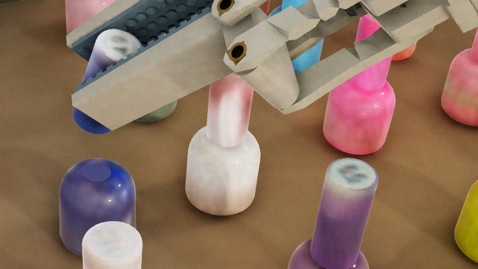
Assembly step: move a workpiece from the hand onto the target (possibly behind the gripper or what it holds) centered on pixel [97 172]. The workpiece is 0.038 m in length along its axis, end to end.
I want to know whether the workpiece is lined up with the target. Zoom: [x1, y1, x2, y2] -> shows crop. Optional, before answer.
[0, 0, 260, 260]
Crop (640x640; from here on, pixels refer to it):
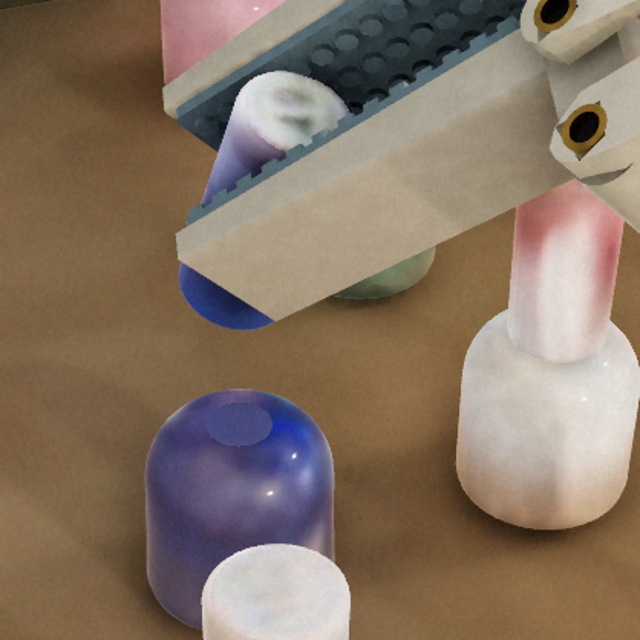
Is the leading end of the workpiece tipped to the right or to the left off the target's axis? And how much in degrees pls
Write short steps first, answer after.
Leading end at (233, 287)
30 mm back along its center line: (285, 151)
If it were straight, that would be at (231, 113)
The difference has a component of 52.6 px to the right
At about 7.47 px/mm, that's 52.6 / 7.47 = 7.0 mm
Its tail end leans asin(7.0 / 30) = 13° that way, so its leading end points to the left
Answer: left, 13°
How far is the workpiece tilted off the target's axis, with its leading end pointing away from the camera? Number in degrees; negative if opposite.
14
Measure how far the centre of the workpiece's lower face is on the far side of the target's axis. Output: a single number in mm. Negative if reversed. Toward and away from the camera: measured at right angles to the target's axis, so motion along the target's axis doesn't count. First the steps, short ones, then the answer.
Leading end at (233, 287), target at (239, 424)
Gap along the axis ≈ 25.2 mm
Pushed straight on, it lands at (235, 417)
Its miss has a component of 7.3 px further from the camera
Scale that way ≈ 4.35 px/mm
Offset = 7.3 / 4.35 = 1.7 mm
Answer: 1.7
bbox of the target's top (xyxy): [179, 386, 298, 464]
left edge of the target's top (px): (178, 425)
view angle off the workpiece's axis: 40°
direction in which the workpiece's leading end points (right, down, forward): [-0.35, 0.59, 0.72]
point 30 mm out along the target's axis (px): (237, 267)
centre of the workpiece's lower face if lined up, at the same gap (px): (237, 294)
